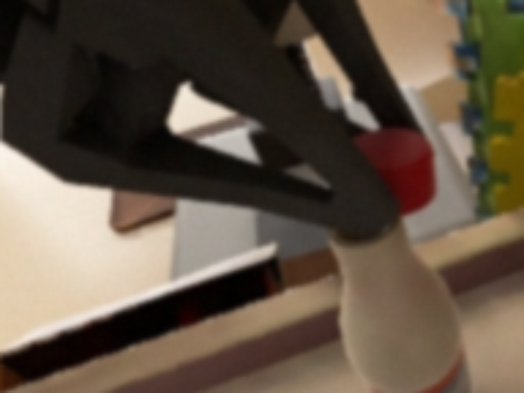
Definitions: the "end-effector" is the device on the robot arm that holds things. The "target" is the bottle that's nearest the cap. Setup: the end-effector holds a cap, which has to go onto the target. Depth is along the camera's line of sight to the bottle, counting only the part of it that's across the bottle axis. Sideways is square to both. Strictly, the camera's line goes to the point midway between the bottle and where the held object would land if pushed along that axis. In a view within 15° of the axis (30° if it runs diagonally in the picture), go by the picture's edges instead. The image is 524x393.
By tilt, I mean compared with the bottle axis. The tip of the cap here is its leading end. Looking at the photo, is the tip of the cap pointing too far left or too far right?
It's pointing too far left.

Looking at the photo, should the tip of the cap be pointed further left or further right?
It should be pointed further right.

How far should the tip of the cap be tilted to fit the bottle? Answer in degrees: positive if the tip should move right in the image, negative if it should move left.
+8°

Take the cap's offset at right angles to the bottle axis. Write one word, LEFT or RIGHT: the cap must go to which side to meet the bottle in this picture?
LEFT

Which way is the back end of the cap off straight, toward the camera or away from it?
Away from the camera, by 6°.

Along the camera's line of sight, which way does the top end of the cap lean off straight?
Away from the camera

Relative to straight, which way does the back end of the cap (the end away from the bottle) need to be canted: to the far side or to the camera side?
Camera side

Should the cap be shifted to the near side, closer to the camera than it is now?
Yes

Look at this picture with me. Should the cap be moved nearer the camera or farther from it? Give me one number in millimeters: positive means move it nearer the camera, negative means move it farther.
+3.8 mm
